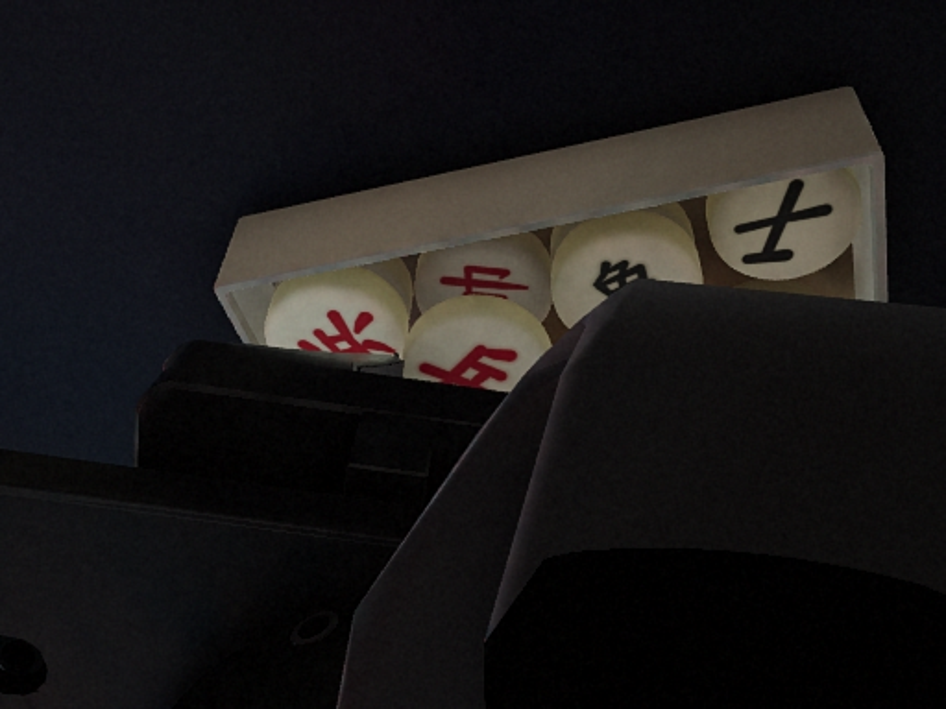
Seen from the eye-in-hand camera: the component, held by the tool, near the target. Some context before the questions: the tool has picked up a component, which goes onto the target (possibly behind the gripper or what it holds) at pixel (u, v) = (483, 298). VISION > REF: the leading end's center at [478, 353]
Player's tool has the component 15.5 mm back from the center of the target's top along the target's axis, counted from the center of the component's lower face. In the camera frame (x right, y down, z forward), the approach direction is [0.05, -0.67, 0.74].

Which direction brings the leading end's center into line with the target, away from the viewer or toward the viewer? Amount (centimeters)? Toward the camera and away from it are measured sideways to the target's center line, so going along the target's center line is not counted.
0.01 cm toward
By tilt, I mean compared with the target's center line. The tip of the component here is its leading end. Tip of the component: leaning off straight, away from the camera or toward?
Away
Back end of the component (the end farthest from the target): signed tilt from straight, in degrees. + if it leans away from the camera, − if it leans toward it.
-7.8°
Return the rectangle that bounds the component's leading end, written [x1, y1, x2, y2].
[404, 290, 552, 412]
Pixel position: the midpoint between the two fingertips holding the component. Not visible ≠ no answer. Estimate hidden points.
[472, 400]
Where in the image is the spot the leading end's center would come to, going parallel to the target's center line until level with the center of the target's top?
[481, 298]
